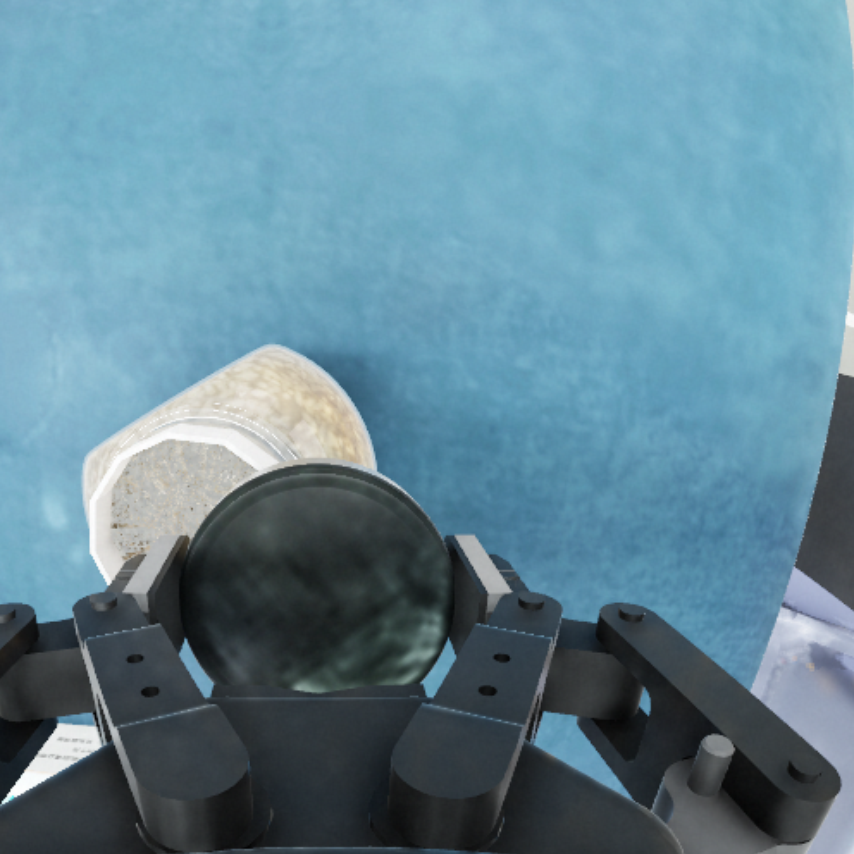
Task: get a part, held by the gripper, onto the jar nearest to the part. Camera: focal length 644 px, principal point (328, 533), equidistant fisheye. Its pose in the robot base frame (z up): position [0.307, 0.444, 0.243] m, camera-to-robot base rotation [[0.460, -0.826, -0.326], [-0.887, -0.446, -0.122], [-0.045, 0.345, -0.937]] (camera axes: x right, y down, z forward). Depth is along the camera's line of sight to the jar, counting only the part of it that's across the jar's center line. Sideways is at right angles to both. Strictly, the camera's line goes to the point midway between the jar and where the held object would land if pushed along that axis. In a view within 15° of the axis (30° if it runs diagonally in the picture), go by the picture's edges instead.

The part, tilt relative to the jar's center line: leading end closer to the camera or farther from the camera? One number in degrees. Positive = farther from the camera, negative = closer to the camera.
8.7

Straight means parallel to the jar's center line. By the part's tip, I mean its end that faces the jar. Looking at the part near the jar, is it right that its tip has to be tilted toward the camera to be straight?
Yes

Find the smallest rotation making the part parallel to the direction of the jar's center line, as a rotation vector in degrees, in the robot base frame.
[0, -9, 0]

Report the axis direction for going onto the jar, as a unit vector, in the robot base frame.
[0.00, 0.00, -1.00]

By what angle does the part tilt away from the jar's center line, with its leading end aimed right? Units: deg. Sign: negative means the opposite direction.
-0.7

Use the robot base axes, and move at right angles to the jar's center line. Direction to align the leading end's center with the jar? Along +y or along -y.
+y
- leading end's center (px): (317, 586)
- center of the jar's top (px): (189, 541)
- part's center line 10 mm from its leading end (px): (317, 599)
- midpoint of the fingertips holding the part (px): (317, 574)
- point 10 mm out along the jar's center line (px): (179, 556)
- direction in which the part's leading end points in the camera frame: [-0.02, -0.22, 0.98]
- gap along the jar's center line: 6 mm
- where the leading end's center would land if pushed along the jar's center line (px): (318, 575)
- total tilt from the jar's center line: 8.7°
